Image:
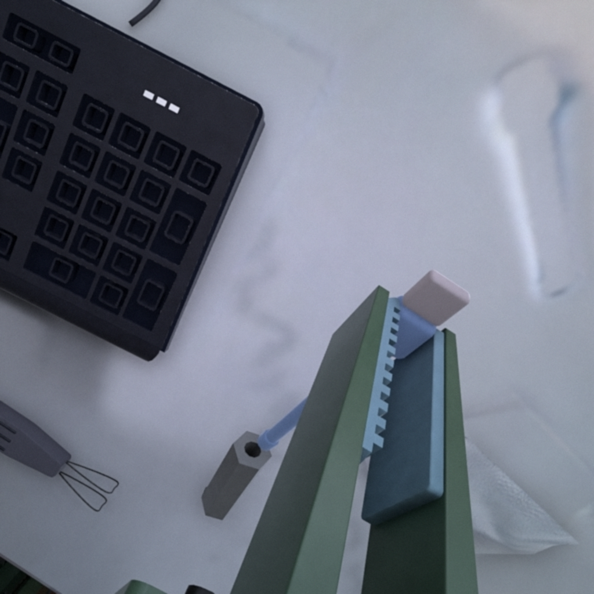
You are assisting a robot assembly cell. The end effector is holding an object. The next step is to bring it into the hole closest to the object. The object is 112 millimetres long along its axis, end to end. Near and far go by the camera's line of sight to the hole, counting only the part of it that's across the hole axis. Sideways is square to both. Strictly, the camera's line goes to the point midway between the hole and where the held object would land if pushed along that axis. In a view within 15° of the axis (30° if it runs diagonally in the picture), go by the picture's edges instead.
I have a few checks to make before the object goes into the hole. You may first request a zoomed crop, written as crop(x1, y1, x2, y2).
crop(210, 390, 330, 510)
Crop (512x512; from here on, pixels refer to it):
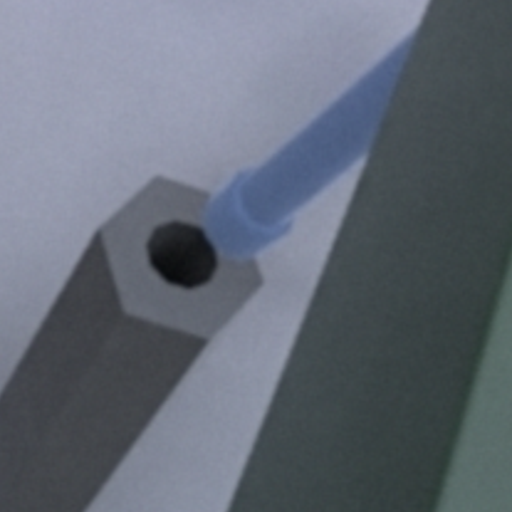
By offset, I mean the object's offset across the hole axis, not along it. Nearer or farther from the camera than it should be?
nearer
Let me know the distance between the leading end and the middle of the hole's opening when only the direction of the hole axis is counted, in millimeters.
16.7 mm
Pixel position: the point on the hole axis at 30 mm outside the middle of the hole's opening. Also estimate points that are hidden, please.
[278, 109]
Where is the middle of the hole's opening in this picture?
[182, 254]
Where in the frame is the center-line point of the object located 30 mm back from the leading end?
[364, 116]
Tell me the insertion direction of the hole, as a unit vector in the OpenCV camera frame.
[-0.38, 0.70, 0.61]
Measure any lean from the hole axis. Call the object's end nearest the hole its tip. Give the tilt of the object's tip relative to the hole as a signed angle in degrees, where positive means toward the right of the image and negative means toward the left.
-7°
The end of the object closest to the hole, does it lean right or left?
It leans left.
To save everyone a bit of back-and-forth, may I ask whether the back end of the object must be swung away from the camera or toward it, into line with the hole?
Away
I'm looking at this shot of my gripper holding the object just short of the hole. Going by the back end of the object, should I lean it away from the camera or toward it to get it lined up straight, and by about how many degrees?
Away from the camera, 6°
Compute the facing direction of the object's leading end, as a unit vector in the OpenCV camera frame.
[-0.44, 0.57, 0.69]
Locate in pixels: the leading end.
[233, 227]
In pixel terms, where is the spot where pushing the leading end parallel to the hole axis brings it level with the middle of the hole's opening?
[181, 303]
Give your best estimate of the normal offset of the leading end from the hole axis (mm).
5.4 mm
